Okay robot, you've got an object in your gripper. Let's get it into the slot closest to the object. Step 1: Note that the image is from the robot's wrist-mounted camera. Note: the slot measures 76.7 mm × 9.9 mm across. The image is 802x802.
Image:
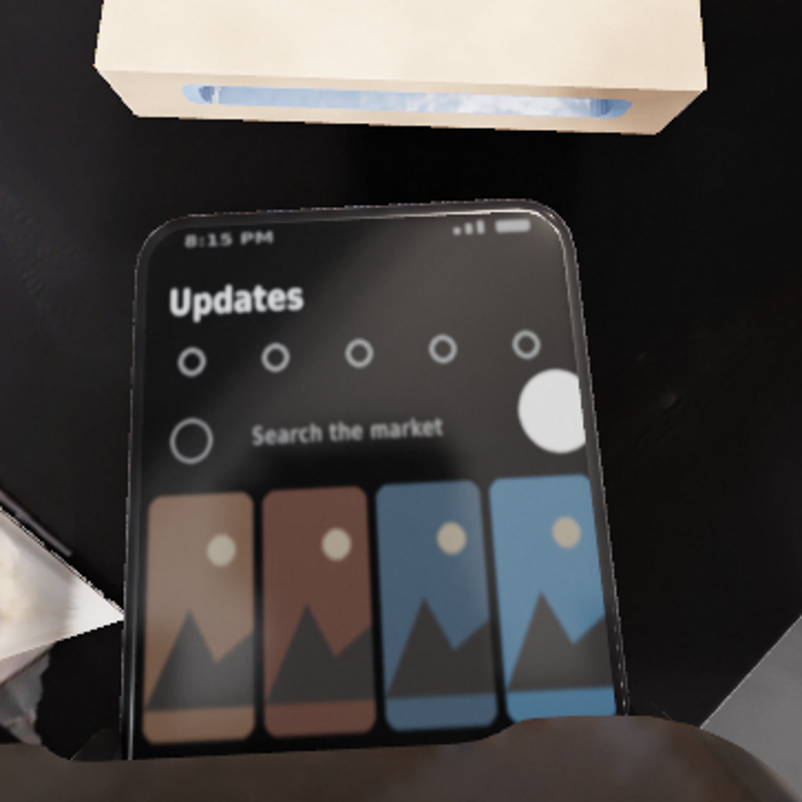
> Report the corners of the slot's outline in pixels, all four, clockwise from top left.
[194, 85], [618, 100], [604, 117], [205, 103]
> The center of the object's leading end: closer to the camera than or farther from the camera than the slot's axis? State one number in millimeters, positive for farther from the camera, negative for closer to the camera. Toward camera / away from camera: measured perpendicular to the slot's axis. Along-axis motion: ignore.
-2
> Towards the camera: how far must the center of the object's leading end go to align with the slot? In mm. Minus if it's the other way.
-2
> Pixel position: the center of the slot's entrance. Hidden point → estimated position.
[405, 101]
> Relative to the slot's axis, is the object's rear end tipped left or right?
right
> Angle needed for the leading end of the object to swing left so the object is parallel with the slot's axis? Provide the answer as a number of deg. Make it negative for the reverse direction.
-5
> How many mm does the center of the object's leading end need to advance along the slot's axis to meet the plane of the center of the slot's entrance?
21 mm
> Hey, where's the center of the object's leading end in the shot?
[353, 208]
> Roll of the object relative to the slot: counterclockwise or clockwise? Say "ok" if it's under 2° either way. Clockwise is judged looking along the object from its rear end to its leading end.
ok
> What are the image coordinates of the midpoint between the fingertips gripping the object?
[367, 748]
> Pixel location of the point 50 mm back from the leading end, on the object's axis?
[367, 517]
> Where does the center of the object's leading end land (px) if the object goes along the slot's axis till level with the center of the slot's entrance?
[358, 97]
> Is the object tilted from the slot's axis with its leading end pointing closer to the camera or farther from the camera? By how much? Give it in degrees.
closer, 1°
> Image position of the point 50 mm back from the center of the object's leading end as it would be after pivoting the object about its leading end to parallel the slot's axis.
[340, 518]
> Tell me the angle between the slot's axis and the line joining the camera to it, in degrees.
70°
